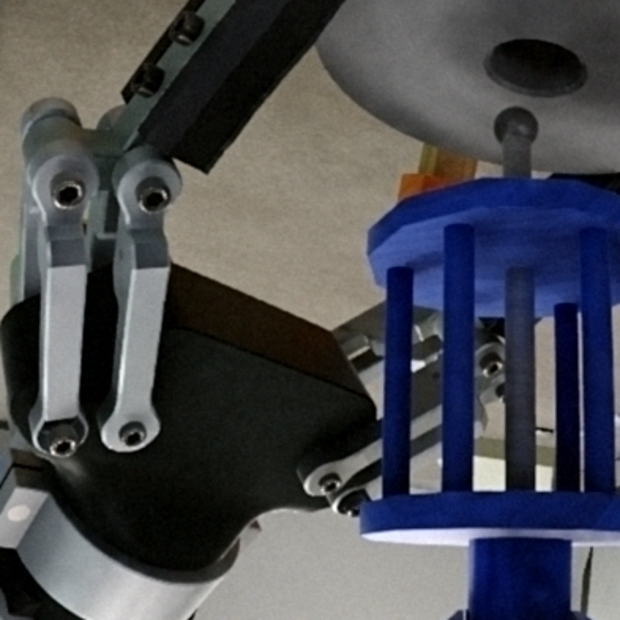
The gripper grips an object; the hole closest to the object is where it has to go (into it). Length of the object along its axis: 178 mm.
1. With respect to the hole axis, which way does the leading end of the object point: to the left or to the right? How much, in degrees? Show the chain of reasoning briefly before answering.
Leading end at (515, 109)
50 mm back along its center line: (520, 376)
If it were straight, that would be at (474, 373)
The difference has a component of 45.9 px to the right
At about 6.28 px/mm, that's 45.9 / 6.28 = 7.3 mm
Its rear end leans asin(7.3 / 50) = 8° that way, so its leading end points to the left
Final answer: 8° left
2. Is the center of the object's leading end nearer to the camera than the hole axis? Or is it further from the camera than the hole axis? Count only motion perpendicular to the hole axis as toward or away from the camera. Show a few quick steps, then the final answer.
Leading end at (515, 109), hole at (535, 69)
Gap along the axis ≈ 8.1 mm
Pushed straight in, it lands at (520, 74)
Its miss has a component of 7.0 px further from the camera
Scale that way ≈ 3.05 px/mm
Offset = 7.0 / 3.05 = 2.3 mm
Final answer: further
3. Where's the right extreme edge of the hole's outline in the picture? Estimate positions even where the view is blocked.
(584, 77)
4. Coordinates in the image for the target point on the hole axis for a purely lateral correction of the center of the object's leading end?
(530, 105)
